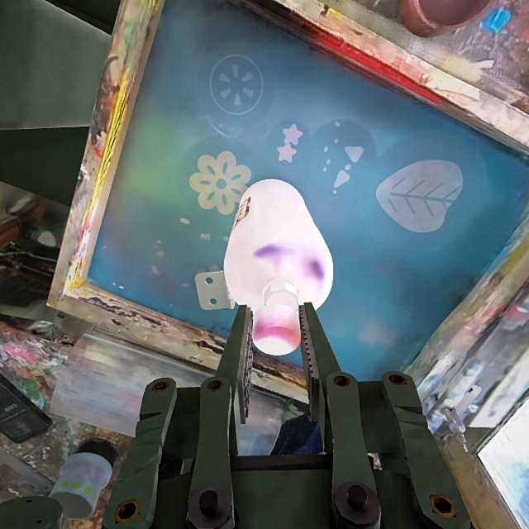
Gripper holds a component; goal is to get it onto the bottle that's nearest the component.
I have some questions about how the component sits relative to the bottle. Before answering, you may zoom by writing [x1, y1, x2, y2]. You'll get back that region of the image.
[230, 260, 330, 360]
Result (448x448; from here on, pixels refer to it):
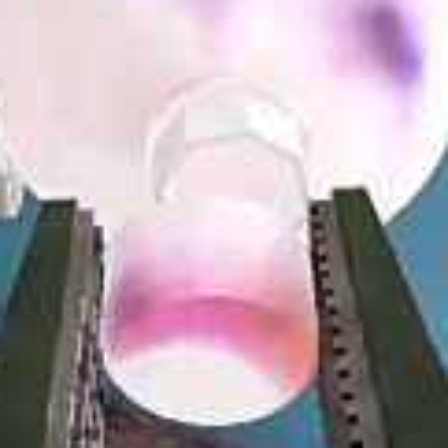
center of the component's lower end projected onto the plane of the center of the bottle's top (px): (204, 222)
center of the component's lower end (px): (206, 270)
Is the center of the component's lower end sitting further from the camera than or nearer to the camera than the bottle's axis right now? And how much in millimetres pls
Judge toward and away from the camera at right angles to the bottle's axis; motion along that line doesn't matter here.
3.0 mm further
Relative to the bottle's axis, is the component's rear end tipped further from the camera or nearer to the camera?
further
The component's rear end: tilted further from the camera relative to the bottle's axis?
yes
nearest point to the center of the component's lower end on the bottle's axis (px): (236, 248)
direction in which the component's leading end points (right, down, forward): [0.00, -0.59, 0.80]
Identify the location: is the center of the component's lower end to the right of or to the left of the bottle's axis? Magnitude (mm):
4.0 mm left
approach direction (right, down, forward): [0.01, -0.39, 0.92]
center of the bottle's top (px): (233, 201)
